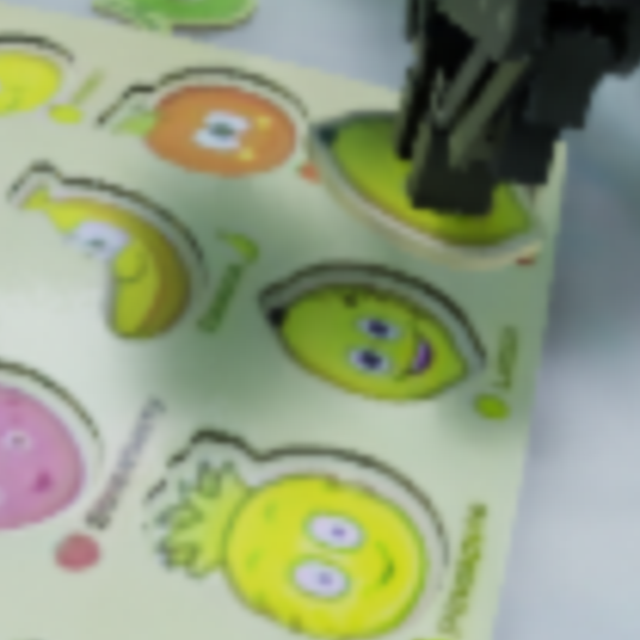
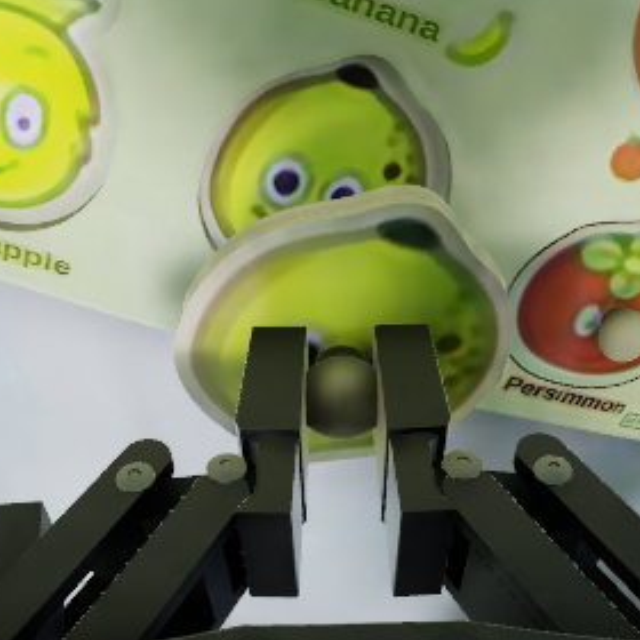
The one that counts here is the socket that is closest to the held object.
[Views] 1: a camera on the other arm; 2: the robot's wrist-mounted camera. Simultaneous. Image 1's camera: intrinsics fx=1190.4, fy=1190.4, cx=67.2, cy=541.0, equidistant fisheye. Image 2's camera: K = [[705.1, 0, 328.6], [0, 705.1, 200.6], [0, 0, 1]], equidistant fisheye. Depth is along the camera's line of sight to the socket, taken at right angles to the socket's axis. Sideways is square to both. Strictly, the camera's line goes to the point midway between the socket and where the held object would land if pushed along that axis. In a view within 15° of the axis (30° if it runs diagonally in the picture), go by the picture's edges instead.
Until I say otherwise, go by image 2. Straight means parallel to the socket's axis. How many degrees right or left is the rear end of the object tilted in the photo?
3.8° left.

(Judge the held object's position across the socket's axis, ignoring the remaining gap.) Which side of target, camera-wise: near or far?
Far.

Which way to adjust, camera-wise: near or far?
Near.

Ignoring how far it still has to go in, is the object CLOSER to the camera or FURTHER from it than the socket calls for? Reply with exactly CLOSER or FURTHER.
FURTHER

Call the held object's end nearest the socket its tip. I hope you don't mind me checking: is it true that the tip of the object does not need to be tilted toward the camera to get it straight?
Yes
